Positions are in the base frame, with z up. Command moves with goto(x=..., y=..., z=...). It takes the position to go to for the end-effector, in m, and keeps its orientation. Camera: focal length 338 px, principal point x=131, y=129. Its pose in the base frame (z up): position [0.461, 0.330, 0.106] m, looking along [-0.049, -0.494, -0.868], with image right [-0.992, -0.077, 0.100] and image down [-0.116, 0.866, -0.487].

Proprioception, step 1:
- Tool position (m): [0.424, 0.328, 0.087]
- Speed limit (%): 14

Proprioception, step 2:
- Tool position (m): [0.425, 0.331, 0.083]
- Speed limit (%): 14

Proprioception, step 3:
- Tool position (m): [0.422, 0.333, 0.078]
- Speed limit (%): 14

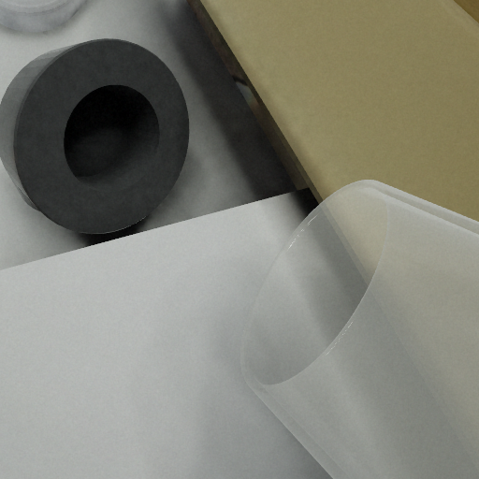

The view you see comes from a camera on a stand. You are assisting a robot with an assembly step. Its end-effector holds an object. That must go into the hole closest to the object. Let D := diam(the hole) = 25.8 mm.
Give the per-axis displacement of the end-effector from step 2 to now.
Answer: [-0.003, 0.002, -0.005]
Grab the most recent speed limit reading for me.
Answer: 14%
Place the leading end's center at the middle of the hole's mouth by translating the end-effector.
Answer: goto(x=0.445, y=0.300, z=0.042)
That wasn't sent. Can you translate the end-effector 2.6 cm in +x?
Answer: goto(x=0.448, y=0.333, z=0.078)
